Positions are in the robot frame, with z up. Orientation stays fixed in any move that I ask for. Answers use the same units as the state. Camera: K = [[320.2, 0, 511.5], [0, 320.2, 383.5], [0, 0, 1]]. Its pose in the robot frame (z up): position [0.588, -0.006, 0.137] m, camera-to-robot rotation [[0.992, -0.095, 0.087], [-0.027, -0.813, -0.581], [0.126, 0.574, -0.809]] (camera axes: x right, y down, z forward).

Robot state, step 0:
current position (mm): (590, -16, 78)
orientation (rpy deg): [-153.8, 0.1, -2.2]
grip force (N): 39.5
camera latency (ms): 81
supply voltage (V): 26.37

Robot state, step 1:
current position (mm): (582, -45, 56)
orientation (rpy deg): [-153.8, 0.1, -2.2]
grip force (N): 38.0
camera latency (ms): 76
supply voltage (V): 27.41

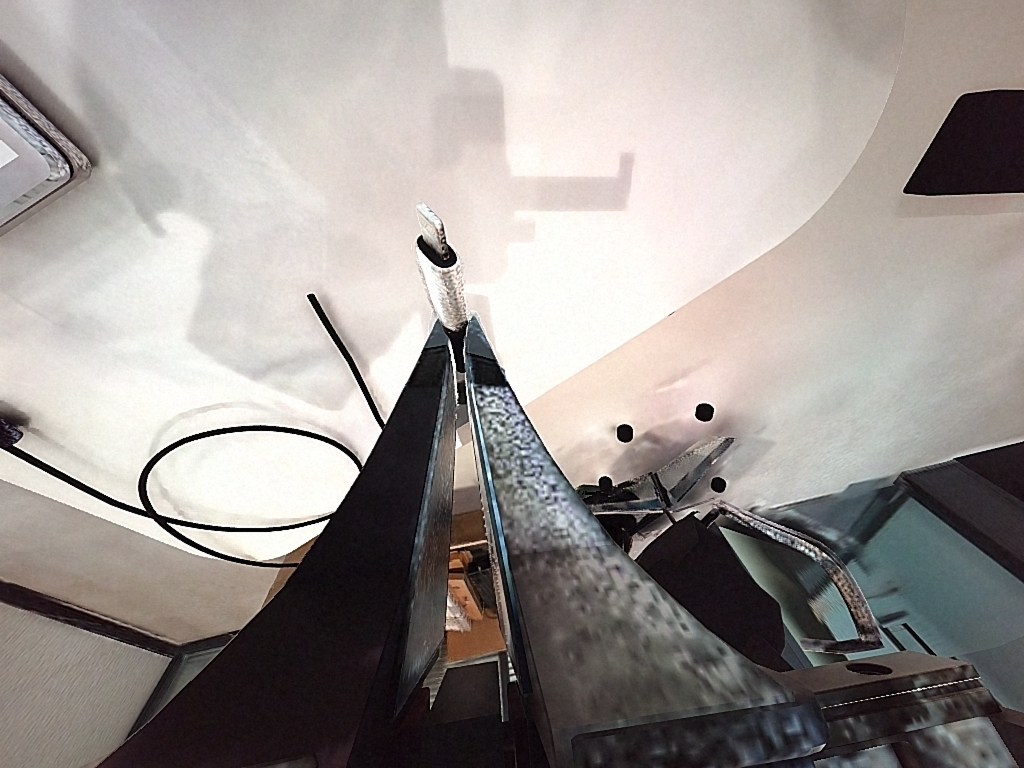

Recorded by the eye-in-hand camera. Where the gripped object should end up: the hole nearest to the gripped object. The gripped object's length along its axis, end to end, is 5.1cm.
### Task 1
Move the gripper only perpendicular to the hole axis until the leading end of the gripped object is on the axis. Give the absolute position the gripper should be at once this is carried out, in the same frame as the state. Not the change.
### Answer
(579, -43, 52)
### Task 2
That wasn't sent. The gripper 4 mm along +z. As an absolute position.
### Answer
(582, -45, 60)
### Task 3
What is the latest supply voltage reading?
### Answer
27.41 V
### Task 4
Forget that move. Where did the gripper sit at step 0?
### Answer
(590, -16, 78)
